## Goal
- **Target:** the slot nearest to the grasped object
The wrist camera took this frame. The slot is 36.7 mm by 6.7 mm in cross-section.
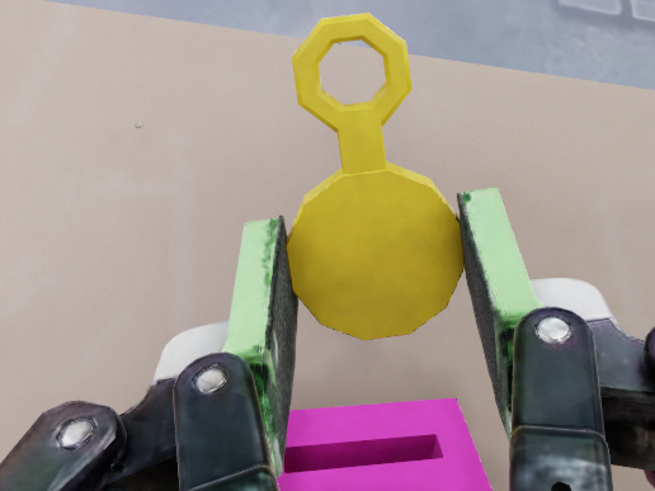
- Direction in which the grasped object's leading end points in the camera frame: [0.12, 0.98, 0.15]
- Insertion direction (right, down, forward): [-0.14, 0.92, 0.36]
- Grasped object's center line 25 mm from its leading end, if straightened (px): (403,231)
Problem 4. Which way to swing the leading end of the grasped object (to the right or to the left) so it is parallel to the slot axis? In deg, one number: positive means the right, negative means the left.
-16.0
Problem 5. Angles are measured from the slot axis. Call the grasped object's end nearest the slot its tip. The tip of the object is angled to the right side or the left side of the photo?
It is angled to the right side.
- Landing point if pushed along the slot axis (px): (365,451)
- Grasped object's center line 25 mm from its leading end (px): (371,219)
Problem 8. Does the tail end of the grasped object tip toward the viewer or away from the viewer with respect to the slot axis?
Away
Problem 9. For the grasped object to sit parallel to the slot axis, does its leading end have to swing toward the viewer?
No
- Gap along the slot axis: 35 mm
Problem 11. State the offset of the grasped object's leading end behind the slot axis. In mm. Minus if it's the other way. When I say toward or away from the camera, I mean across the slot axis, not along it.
1
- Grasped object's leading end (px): (386,331)
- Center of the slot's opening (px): (363,452)
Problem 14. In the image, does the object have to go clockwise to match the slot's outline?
No.
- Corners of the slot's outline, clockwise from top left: (281,447), (435,434), (444,457), (284,473)
